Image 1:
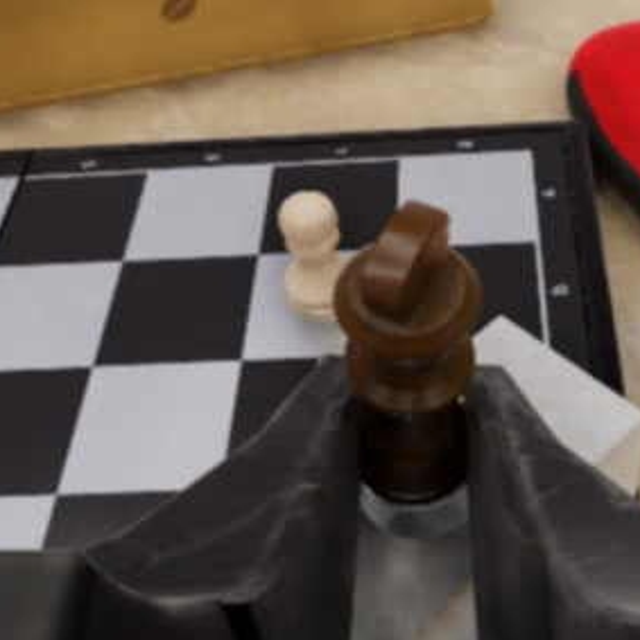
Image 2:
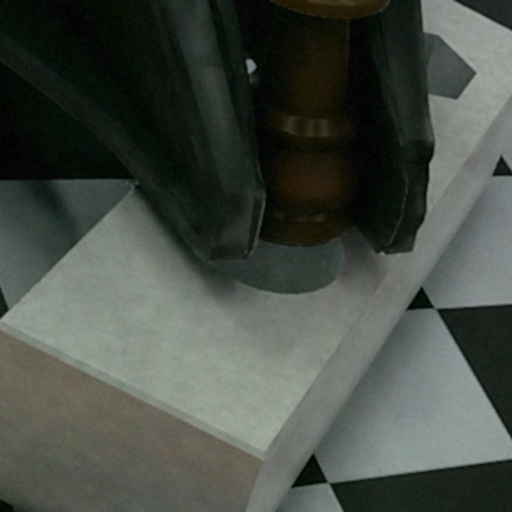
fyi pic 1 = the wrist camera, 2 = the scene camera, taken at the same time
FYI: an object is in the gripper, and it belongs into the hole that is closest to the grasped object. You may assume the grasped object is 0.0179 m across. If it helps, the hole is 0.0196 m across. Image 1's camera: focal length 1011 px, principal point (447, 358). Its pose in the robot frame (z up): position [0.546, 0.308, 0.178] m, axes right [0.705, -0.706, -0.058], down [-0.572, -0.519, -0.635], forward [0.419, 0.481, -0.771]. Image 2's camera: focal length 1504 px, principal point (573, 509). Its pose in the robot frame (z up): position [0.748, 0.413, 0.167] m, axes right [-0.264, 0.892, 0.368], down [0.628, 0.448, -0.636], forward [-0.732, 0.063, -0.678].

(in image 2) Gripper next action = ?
Tilt the object's top 8° to the right and 5° nearer to the camera, pivoting on its lower end. Shift the object 0.9 mm to the left. Then slide it straight in.
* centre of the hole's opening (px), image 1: (421, 482)
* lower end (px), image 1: (414, 460)
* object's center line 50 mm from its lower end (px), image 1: (405, 263)
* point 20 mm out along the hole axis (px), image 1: (410, 405)
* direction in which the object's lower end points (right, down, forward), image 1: [-0.01, 0.51, 0.86]
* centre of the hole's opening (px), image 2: (268, 240)
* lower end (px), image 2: (285, 209)
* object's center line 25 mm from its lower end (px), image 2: (312, 19)
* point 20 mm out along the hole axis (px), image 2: (308, 110)
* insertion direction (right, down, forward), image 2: [-0.37, 0.64, 0.68]
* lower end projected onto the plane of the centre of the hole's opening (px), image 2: (275, 243)
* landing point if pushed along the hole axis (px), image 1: (417, 479)
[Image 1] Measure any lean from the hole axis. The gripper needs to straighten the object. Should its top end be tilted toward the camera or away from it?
away
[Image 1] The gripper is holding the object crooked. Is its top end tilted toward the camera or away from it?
toward
